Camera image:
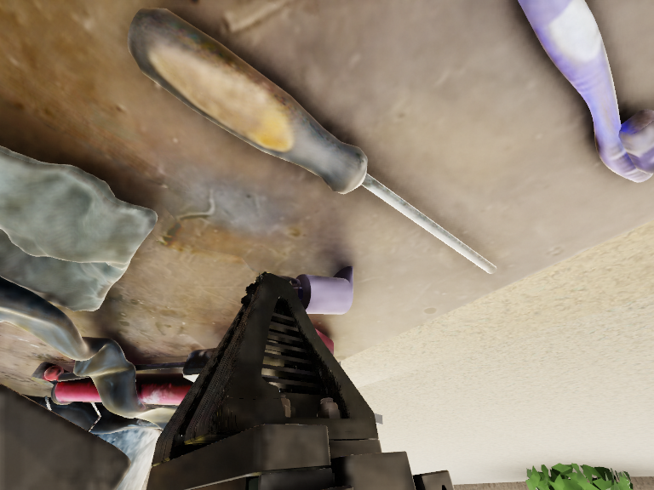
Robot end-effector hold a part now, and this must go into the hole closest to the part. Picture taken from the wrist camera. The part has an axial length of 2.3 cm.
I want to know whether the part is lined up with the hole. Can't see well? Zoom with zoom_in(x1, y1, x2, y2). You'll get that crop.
zoom_in(250, 230, 350, 330)
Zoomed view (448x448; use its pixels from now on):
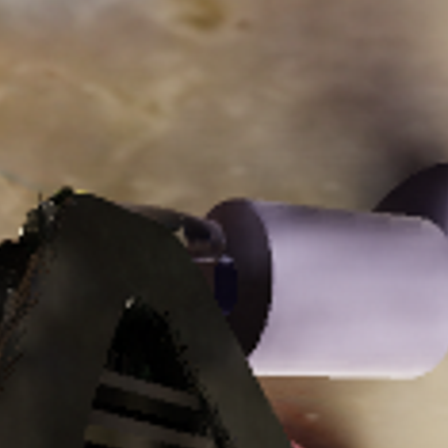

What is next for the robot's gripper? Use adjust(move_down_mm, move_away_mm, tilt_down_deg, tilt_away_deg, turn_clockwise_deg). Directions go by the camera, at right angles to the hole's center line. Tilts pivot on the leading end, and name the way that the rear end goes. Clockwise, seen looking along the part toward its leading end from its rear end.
adjust(5.4, -1.5, 0, 8, 0)
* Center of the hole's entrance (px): (225, 284)
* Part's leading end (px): (219, 241)
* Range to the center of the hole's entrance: 16.5 cm
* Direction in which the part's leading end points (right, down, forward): [0.71, 0.16, 0.69]

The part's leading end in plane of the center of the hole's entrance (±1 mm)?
Yes
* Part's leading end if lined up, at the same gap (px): (221, 284)
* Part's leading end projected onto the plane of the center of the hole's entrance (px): (223, 241)
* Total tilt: 8 deg
